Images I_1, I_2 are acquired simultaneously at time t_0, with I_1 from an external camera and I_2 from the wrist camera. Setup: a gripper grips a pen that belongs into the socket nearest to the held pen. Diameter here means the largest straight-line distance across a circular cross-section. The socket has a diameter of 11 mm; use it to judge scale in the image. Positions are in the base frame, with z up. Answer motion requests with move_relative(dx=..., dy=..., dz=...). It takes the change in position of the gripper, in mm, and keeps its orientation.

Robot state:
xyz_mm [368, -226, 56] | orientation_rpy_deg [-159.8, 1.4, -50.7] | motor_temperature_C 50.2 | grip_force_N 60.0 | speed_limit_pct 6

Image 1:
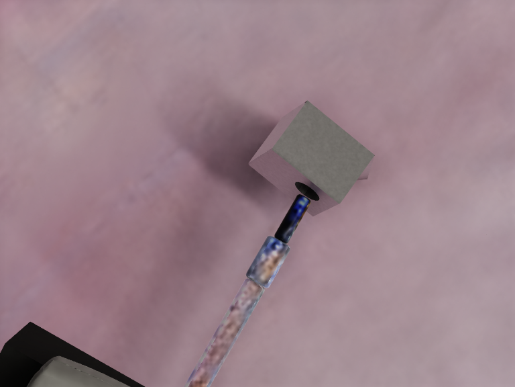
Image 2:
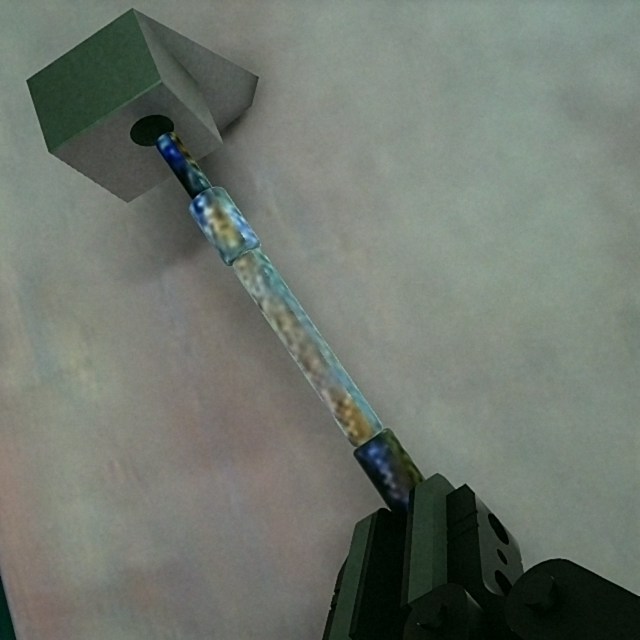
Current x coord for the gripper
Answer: 368
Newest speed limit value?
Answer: 6%
